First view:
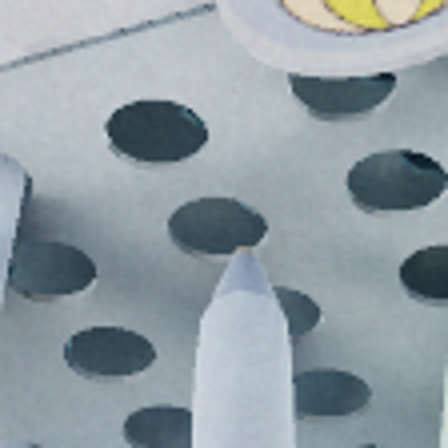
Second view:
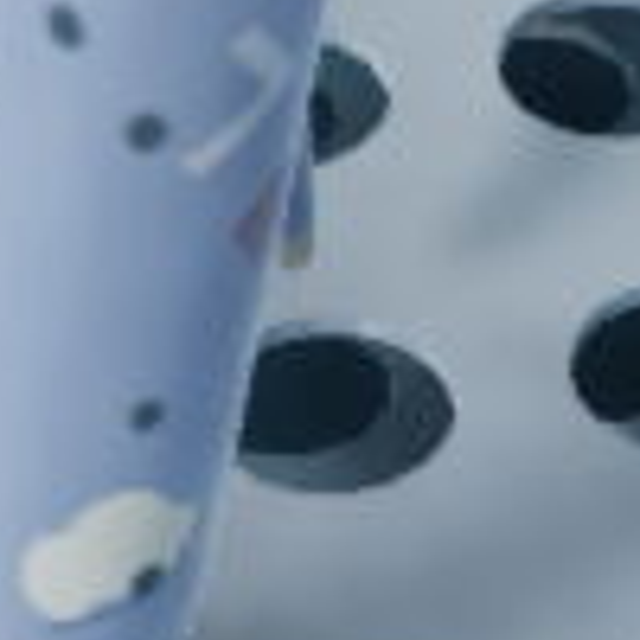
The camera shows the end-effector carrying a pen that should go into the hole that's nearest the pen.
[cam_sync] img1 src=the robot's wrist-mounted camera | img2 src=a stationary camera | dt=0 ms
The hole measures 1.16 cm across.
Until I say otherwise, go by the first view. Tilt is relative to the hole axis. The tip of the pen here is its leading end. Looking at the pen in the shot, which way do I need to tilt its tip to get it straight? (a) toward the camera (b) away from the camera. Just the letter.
a
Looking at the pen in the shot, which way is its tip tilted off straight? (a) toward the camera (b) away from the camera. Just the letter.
b
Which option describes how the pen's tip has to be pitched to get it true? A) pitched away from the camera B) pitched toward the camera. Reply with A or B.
B
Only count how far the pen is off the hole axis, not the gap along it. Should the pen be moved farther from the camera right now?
Yes
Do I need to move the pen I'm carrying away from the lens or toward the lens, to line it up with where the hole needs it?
I need to move it away from the lens.
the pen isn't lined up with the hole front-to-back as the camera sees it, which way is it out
forward, toward the camera
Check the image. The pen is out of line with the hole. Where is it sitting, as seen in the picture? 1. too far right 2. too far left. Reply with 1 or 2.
1
